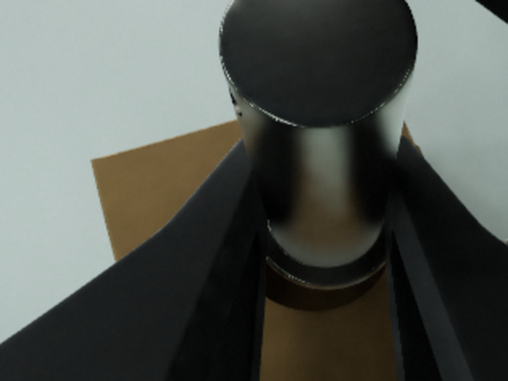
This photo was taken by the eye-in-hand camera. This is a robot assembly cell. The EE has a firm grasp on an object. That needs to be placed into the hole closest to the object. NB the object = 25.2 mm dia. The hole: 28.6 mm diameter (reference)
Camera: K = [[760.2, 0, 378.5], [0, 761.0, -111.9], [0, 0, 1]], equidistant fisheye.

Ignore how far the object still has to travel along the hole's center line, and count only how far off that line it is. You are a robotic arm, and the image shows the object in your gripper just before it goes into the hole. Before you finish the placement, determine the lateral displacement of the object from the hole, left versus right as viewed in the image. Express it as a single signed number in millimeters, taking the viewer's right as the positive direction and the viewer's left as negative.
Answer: +2 mm
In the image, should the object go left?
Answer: Yes
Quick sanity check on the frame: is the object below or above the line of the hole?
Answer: Above
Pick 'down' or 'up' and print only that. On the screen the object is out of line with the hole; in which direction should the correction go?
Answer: down
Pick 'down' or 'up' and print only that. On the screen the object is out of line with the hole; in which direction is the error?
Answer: up
